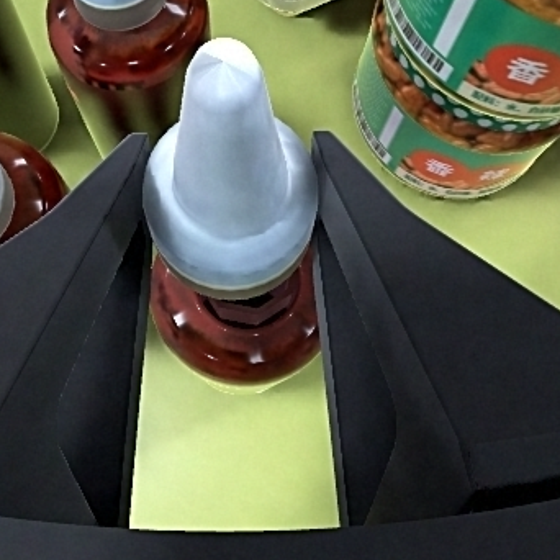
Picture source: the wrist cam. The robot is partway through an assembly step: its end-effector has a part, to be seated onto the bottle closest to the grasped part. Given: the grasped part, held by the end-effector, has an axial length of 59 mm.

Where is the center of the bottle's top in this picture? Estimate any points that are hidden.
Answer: (248, 263)
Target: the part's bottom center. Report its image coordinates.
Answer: (231, 223)
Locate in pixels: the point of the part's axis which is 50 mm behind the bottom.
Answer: (227, 101)
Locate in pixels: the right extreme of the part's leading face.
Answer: (311, 222)
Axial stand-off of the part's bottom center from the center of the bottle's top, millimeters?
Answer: Unclear when looking along the axis: about 19 to 35 mm. A side view would help.
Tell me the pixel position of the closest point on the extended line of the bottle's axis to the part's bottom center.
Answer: (250, 230)
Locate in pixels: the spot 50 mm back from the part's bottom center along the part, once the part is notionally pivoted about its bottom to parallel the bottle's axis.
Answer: (228, 104)
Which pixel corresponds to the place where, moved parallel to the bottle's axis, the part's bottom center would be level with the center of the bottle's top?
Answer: (233, 257)
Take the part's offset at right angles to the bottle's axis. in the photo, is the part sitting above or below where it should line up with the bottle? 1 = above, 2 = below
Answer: 1
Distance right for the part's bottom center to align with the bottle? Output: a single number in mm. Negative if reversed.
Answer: +3.3
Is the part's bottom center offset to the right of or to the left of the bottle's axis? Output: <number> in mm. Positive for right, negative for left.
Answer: -3.3
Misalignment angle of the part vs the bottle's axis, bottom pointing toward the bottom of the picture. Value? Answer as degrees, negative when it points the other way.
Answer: 0
